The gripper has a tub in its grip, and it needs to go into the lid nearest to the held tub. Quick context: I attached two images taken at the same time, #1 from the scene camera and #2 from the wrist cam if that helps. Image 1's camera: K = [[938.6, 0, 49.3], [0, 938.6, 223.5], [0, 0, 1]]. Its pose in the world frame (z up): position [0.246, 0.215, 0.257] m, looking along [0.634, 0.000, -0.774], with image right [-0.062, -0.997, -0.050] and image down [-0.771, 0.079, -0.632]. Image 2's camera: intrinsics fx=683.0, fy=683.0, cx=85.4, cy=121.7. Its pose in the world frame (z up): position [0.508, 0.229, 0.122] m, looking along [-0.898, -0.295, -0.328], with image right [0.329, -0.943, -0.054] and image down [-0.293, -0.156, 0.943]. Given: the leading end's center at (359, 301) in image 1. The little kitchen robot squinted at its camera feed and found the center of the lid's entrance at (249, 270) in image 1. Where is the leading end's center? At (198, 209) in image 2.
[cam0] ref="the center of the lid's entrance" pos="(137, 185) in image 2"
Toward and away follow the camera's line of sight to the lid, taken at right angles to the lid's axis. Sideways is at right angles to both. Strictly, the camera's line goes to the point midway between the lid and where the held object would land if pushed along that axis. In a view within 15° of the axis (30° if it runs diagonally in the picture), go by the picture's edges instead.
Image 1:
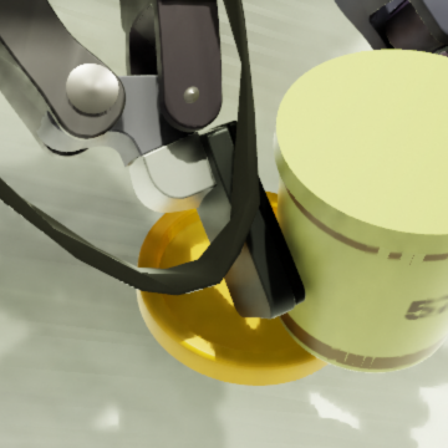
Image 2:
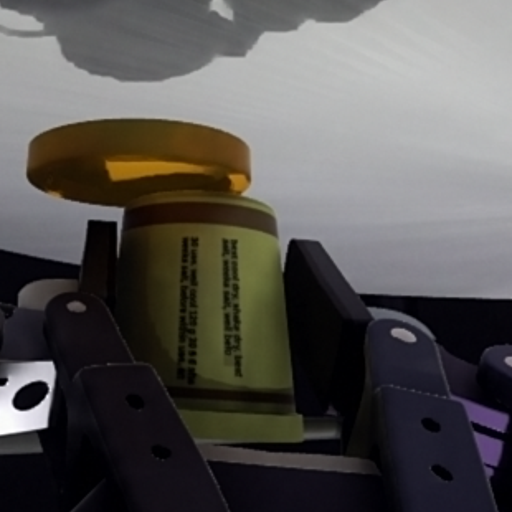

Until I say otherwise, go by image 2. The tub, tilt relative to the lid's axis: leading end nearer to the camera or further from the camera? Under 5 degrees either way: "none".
none
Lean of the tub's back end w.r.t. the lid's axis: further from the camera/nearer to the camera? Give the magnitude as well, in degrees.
nearer, 2 degrees
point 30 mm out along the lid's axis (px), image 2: (133, 322)
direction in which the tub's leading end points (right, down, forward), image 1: [0.07, 0.65, 0.76]
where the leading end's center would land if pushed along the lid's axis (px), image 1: (358, 304)
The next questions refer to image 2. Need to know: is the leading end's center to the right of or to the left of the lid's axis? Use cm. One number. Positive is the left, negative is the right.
-1.46
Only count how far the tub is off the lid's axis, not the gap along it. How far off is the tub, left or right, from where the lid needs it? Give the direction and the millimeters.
14.6 mm right
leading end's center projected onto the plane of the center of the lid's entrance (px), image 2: (198, 205)
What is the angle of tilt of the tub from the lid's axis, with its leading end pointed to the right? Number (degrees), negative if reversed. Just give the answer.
0
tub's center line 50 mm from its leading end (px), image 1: (409, 135)
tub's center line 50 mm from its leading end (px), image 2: (197, 426)
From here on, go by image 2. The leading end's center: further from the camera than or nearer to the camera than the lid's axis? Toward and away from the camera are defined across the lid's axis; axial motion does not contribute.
further
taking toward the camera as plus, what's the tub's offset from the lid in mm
-19.4 mm
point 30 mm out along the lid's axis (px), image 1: (266, 181)
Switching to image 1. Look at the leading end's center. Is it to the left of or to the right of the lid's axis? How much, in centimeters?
right, 2.43 cm
